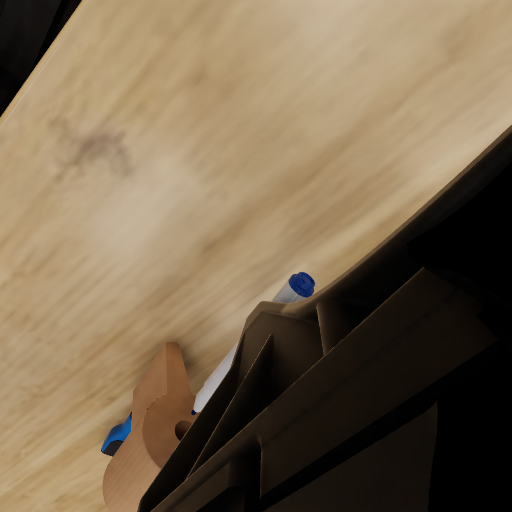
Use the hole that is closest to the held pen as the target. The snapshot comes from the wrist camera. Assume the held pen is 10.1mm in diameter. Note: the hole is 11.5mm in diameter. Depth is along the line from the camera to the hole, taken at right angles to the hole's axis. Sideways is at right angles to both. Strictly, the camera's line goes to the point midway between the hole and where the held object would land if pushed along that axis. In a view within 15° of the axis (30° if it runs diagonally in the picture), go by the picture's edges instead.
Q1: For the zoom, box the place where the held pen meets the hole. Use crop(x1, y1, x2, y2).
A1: crop(130, 350, 250, 470)
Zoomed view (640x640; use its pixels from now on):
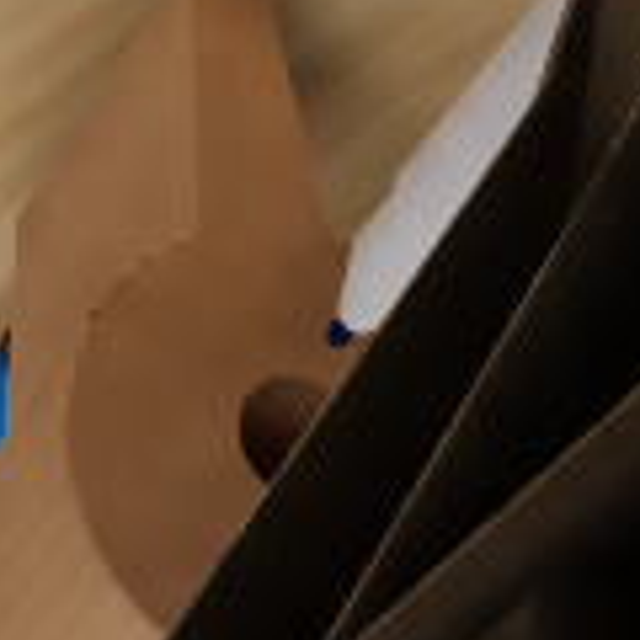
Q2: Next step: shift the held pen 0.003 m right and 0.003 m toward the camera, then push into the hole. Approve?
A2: Not yet. Swing the held pen's rear end 4° away from the camera, pivoting on its leading end. Then make that move, and push it straight in.
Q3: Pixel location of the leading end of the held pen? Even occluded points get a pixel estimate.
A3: [334, 340]
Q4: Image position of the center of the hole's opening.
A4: [296, 435]
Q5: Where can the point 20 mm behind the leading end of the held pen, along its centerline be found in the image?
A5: [432, 224]
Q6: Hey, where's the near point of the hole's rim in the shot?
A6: [260, 480]
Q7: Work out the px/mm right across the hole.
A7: 11.0
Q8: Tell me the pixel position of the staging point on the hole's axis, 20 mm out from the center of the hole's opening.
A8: [397, 315]
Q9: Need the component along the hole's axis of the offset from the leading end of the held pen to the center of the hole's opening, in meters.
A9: 0.009
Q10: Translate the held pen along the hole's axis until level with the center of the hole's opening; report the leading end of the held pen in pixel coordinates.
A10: [289, 394]
